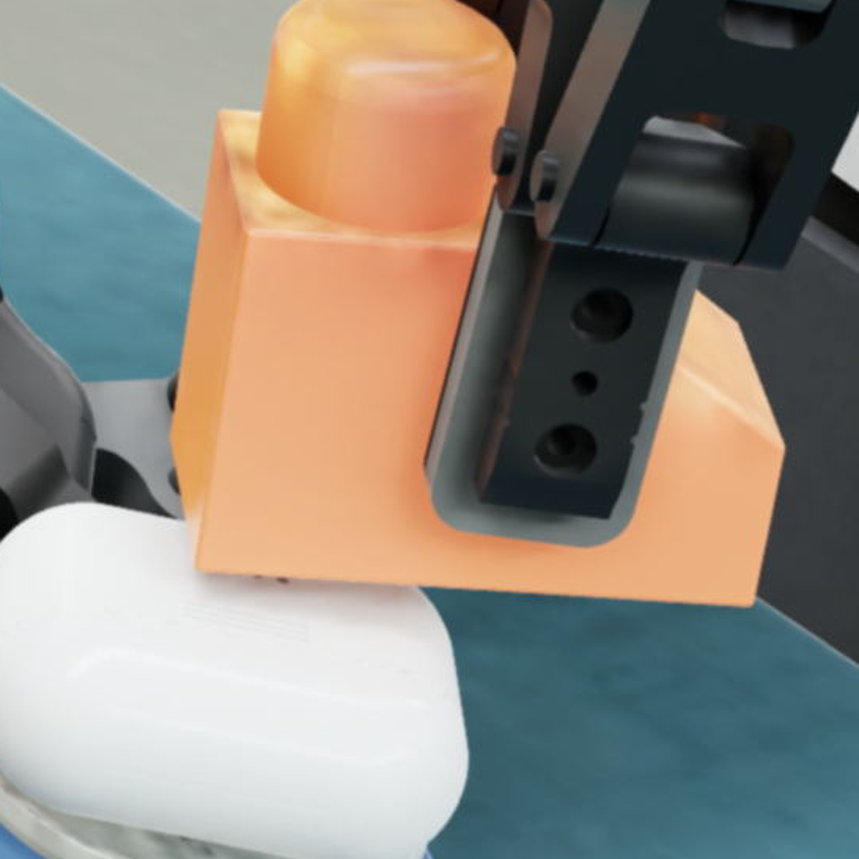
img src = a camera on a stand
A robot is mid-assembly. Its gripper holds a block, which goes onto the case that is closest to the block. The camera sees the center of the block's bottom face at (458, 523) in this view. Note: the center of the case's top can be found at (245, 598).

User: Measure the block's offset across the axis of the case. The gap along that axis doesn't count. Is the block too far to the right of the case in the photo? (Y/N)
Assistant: Y
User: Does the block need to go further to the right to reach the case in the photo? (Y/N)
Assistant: N
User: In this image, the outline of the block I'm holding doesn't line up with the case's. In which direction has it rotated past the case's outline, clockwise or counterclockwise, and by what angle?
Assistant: Counterclockwise, 4°.
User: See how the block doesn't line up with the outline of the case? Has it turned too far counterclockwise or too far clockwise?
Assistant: counterclockwise
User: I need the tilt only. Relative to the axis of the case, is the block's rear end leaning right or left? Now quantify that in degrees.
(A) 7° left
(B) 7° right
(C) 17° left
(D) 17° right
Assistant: A
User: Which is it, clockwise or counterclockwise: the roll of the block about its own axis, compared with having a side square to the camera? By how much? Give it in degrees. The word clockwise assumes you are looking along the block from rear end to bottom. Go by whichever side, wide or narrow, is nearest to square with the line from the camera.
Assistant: 13° counterclockwise
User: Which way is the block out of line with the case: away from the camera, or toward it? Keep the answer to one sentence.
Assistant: It is out of line away from the camera.
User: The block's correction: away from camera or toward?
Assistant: Toward the camera.
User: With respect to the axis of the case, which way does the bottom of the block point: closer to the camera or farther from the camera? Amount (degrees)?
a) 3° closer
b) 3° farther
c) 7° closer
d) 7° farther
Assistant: b
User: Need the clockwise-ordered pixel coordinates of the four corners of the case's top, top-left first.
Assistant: (55, 485), (419, 562), (441, 716), (60, 637)
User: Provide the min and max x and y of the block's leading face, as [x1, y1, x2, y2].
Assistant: [168, 439, 753, 609]
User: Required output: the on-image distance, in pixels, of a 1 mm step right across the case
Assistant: 9.4
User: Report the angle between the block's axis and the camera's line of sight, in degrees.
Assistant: 62
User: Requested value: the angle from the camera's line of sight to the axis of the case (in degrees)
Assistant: 63
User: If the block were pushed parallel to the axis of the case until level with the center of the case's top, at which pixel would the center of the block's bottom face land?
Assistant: (440, 580)
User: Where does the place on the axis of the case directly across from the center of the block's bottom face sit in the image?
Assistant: (262, 540)
